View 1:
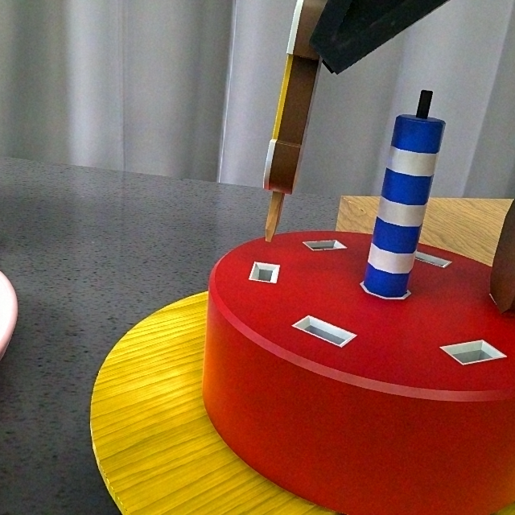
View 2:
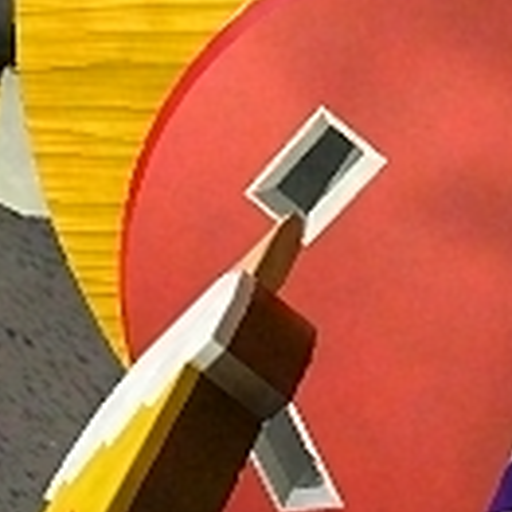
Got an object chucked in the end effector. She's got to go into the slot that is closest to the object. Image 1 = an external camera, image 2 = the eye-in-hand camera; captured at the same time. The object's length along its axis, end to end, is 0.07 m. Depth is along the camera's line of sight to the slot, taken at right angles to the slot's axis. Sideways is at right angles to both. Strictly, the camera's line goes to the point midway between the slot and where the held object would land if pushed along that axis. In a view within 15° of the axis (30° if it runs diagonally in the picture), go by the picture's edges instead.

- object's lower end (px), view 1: [269, 238]
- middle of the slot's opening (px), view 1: [264, 272]
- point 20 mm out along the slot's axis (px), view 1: [272, 208]
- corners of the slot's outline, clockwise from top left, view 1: [257, 263], [276, 266], [272, 281], [252, 278]
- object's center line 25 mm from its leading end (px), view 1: [286, 154]
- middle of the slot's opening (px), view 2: [314, 177]
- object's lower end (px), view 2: [276, 236]
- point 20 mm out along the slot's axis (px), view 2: [233, 291]
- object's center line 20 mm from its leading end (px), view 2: [203, 372]
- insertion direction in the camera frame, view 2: [0.37, -0.52, 0.77]
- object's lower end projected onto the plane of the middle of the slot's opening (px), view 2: [317, 177]
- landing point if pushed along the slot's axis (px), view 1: [265, 271]

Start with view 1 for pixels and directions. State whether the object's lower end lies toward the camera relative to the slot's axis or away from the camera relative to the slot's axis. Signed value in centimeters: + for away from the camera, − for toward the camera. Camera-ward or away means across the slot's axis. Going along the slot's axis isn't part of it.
0.02

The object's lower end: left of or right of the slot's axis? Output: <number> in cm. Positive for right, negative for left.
0.03

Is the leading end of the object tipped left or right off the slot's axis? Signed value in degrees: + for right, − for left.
-5

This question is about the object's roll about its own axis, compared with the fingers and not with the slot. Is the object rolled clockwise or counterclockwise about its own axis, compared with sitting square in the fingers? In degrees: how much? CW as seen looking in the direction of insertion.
1° counterclockwise
